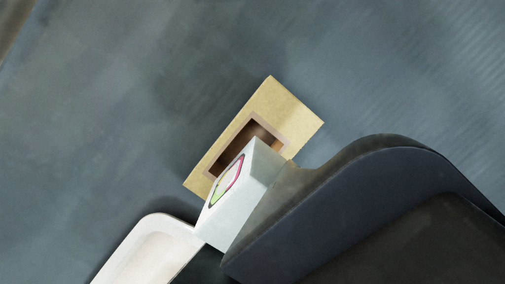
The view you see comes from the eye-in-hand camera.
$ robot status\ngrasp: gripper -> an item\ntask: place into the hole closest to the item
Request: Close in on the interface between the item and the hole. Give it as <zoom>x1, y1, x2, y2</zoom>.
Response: <zoom>150, 110, 320, 280</zoom>
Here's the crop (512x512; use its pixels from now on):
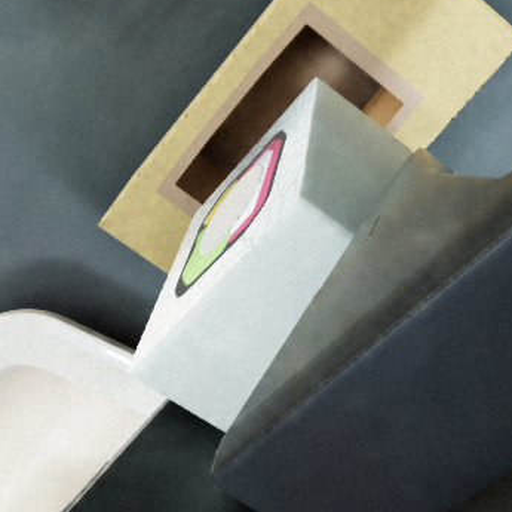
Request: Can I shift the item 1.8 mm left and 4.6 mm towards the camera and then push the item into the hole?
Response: Not yet. Tilt the item's rear end 6° right and 11° towards the camera, pivoting on its leading end. Then make that move, and push it straight in.
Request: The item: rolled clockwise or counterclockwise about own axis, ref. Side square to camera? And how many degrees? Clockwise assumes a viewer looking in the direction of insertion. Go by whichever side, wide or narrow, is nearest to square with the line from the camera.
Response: 30° clockwise
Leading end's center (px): (298, 182)
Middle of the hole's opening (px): (288, 144)
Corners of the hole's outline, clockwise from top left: (304, 21), (406, 105), (273, 256), (172, 183)
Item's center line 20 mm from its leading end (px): (286, 252)
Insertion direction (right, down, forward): [-0.03, -0.23, 0.97]
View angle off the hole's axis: 18°
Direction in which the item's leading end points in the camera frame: [0.07, -0.40, 0.91]
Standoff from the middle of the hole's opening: 8.5 mm
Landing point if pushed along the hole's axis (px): (297, 166)
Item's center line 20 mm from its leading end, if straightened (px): (299, 231)
